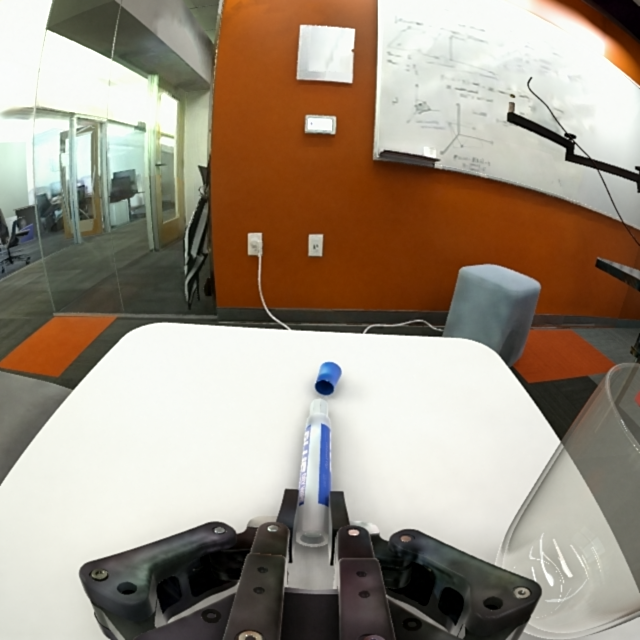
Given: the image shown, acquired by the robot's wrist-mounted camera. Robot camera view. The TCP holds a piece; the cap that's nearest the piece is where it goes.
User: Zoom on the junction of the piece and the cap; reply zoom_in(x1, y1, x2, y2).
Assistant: zoom_in(260, 350, 360, 450)
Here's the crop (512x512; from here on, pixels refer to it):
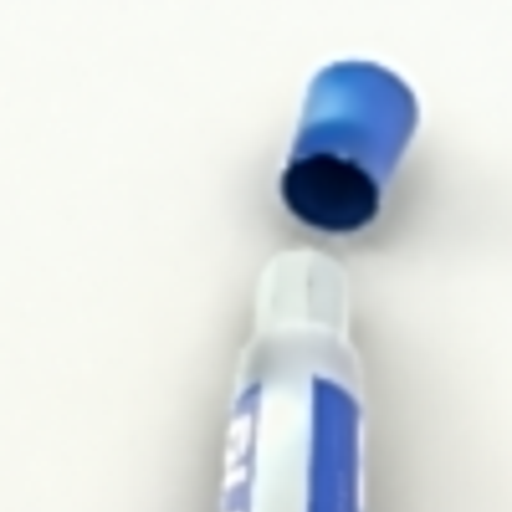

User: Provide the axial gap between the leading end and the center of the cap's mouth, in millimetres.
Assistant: 17.1 mm

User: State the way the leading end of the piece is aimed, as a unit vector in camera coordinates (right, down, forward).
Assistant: [0.03, -0.36, 0.93]

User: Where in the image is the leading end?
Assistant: (304, 283)

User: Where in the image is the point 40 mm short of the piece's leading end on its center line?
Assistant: (293, 472)

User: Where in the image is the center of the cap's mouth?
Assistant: (329, 192)

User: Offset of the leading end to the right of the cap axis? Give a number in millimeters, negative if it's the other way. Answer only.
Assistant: 1.2

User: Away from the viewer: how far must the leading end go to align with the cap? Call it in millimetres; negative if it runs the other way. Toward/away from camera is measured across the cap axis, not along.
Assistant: -3.7

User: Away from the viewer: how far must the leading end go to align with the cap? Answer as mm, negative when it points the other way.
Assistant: -3.7

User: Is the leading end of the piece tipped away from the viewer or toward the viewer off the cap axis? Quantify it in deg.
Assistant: away, 7.4 deg

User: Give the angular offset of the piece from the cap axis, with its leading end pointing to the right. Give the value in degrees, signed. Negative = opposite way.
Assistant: -10.3

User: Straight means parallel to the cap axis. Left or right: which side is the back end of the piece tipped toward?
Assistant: Right
